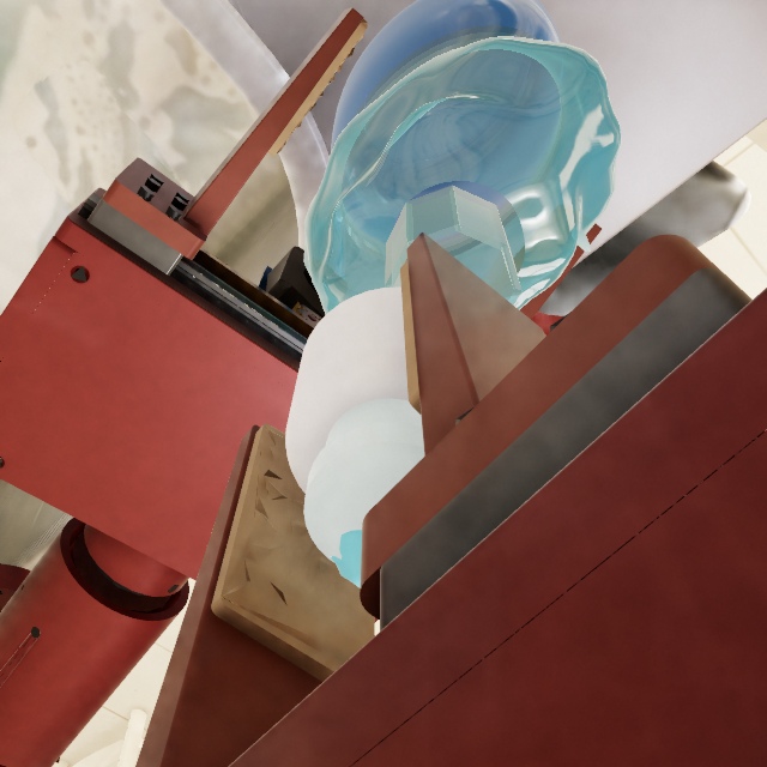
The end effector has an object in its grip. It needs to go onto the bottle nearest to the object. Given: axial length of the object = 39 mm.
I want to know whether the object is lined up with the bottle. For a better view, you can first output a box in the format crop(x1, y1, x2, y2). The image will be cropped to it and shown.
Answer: crop(160, 150, 620, 610)
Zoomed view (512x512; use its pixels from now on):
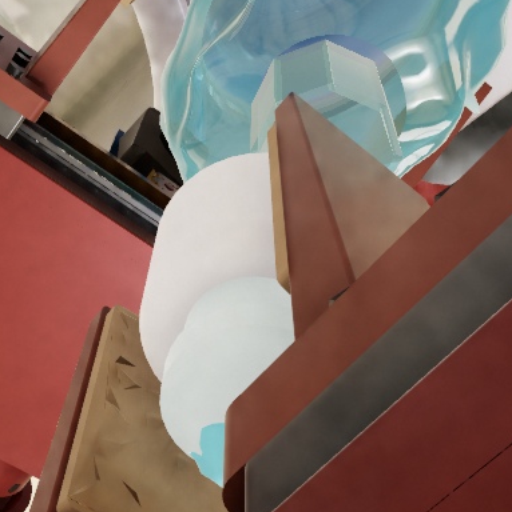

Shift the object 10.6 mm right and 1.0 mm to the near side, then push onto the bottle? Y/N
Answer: No. Tilt the object's back end 6° to the far side, pivoting on its leading end. Then make that move, and guide it straight on.
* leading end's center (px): (264, 254)
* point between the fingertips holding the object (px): (252, 266)
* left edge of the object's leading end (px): (156, 261)
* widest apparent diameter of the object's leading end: 217 px
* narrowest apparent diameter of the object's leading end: 192 px
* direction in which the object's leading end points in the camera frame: [0.01, -0.47, 0.88]
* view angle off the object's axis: 27°
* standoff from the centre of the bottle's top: 28.2 mm
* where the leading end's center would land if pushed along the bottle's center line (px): (264, 164)
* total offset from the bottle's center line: 10.6 mm
